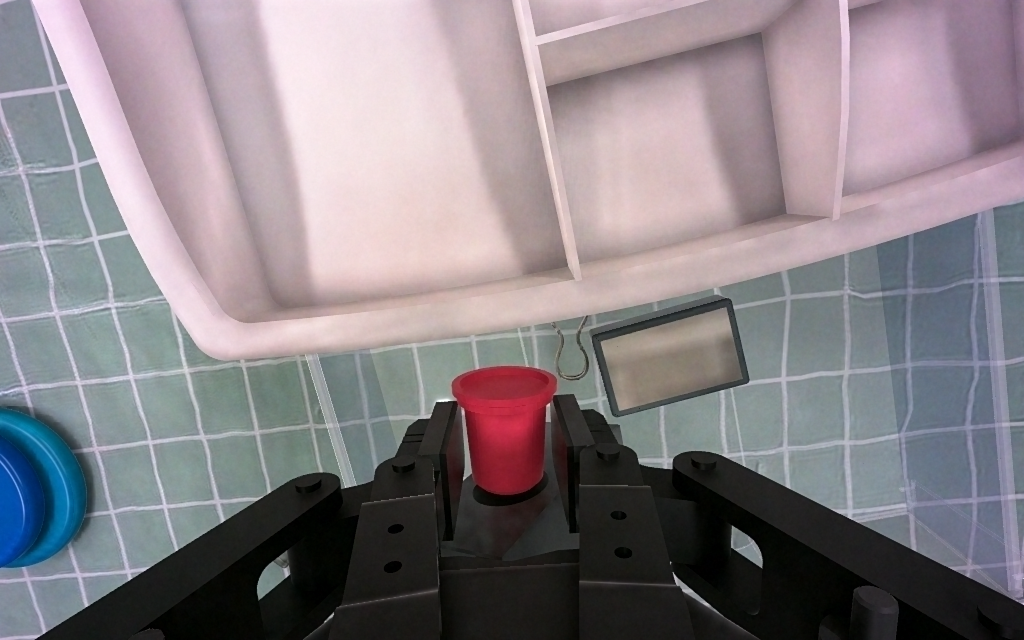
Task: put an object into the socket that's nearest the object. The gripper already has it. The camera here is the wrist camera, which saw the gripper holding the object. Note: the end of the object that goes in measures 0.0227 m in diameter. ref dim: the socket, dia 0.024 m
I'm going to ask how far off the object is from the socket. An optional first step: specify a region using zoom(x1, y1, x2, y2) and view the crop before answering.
zoom(410, 320, 660, 570)
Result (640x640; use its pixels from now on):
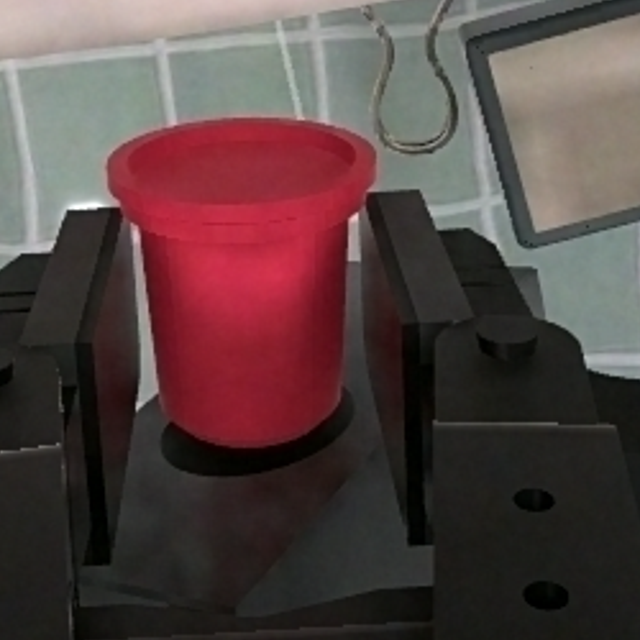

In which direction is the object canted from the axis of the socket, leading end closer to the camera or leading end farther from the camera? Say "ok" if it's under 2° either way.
Farther

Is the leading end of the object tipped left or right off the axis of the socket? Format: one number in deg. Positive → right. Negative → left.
-9

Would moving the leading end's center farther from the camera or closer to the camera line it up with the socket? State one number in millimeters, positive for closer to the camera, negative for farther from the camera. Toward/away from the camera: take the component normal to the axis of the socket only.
-7

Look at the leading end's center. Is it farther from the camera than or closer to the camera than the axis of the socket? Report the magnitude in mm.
Closer, 7 mm

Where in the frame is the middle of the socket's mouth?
(257, 422)

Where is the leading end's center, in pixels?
(251, 409)

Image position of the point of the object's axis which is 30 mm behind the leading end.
(241, 159)

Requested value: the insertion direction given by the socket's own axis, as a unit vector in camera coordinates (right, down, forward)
[0.20, 0.97, 0.16]

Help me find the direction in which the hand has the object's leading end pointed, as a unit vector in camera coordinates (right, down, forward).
[0.03, 0.98, 0.21]

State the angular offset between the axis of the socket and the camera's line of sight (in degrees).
64°

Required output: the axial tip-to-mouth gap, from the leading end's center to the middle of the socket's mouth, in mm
5 mm

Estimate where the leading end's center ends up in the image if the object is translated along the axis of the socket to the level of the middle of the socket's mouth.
(260, 450)

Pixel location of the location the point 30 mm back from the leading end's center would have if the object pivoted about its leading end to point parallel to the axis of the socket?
(196, 161)

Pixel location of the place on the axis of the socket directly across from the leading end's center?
(248, 382)
